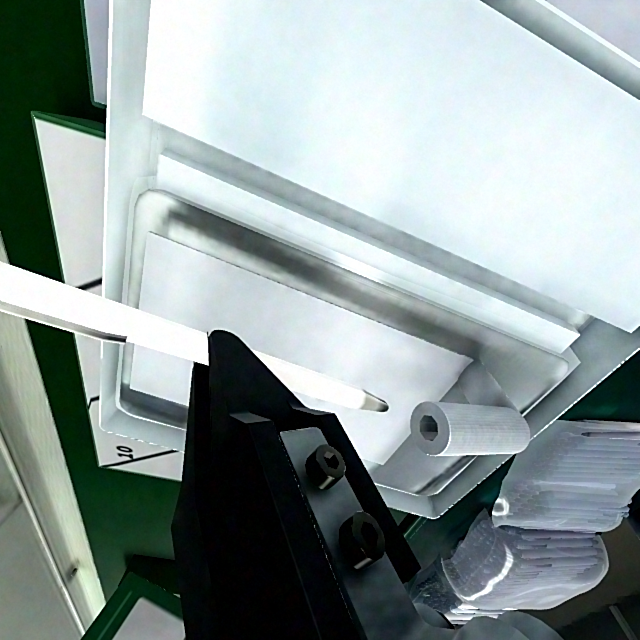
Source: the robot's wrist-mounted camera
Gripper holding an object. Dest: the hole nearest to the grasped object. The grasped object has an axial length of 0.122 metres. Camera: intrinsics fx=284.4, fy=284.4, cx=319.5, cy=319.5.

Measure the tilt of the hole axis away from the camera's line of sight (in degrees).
43°

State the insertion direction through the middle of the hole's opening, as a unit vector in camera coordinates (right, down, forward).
[0.89, 0.18, 0.42]

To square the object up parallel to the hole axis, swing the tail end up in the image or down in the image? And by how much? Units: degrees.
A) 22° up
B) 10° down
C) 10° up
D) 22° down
B

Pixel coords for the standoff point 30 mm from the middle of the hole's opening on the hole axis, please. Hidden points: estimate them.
(364, 426)

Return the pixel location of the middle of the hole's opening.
(428, 427)

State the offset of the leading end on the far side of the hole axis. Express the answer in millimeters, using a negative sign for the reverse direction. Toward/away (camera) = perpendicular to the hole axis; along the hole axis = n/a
+0.4

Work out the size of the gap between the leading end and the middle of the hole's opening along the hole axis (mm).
20.0 mm

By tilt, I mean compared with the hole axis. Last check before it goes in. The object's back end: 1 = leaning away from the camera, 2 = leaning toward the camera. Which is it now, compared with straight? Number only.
2

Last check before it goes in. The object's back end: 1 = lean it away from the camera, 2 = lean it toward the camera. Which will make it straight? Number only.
1

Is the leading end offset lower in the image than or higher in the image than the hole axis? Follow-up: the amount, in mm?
Higher, 6.5 mm

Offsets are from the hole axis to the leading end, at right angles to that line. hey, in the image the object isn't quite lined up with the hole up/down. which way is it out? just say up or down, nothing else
up

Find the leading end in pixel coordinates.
(386, 407)

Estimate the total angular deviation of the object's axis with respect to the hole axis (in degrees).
12°
